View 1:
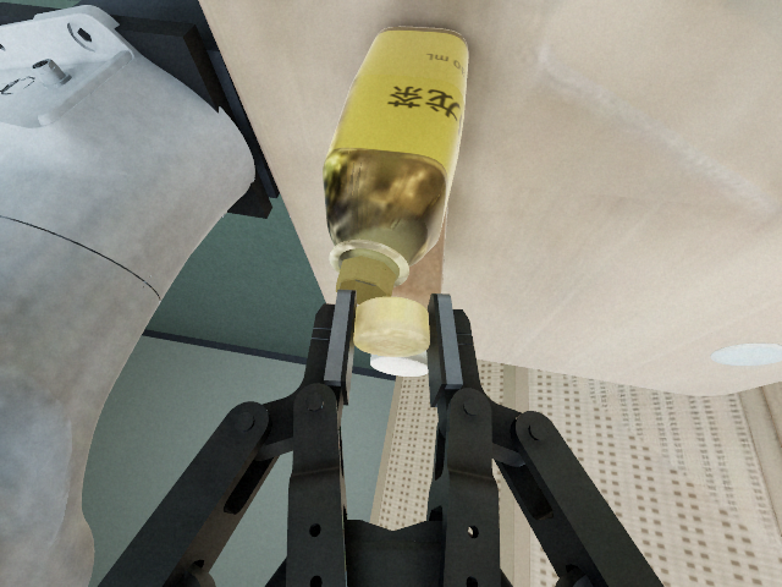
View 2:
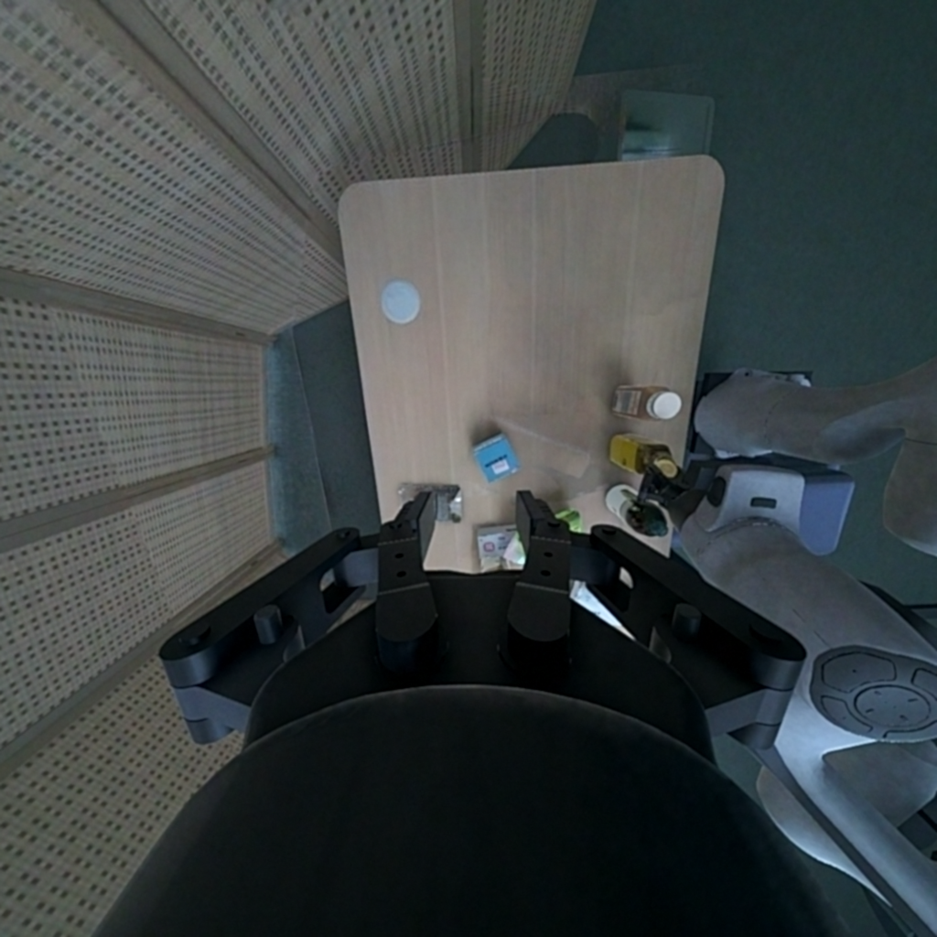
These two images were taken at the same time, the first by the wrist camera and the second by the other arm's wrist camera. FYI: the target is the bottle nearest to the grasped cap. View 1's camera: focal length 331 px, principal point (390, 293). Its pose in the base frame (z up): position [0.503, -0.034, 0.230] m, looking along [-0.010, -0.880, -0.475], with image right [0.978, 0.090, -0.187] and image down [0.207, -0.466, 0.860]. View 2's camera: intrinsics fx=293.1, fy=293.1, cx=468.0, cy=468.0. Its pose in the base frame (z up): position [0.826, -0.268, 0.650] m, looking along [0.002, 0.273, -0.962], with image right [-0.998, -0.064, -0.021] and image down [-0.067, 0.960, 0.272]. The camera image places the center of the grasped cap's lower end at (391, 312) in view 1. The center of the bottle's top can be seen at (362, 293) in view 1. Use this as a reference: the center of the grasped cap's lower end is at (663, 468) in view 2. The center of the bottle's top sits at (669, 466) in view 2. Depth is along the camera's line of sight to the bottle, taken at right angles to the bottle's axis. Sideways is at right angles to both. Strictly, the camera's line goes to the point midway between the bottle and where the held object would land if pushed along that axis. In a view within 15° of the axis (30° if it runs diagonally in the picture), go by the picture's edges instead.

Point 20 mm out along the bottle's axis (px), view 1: (351, 337)
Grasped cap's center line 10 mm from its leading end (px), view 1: (390, 335)
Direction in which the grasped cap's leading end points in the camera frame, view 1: [0.04, -0.87, 0.49]
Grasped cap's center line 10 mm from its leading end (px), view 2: (666, 469)
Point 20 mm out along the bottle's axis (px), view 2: (676, 469)
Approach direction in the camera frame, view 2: [0.02, -0.27, 0.96]
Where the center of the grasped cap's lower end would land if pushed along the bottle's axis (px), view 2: (660, 467)
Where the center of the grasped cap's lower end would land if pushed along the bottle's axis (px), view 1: (394, 298)
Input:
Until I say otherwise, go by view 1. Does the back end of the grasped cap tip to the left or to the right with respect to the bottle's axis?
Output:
Right
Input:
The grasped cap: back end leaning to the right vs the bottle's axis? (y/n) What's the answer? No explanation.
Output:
Yes
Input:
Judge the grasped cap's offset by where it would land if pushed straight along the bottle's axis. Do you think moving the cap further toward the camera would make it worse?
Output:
Yes
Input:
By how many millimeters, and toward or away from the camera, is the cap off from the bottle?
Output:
2.3 mm toward the camera.
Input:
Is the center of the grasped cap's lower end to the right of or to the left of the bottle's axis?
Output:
Right
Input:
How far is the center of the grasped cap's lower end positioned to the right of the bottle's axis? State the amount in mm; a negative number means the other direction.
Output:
13.4
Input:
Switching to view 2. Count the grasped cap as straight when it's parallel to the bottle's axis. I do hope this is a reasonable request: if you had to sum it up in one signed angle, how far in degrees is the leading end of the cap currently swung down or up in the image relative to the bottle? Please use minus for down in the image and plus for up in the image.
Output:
+4°
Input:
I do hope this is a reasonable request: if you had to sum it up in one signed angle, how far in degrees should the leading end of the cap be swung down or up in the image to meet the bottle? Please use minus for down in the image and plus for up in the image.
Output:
-4°
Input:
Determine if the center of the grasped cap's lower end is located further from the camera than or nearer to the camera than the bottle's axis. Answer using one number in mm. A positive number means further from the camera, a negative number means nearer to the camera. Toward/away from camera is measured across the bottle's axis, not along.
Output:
-12.3
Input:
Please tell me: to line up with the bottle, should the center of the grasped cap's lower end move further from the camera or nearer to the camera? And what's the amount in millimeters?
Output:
Further, 12.3 mm
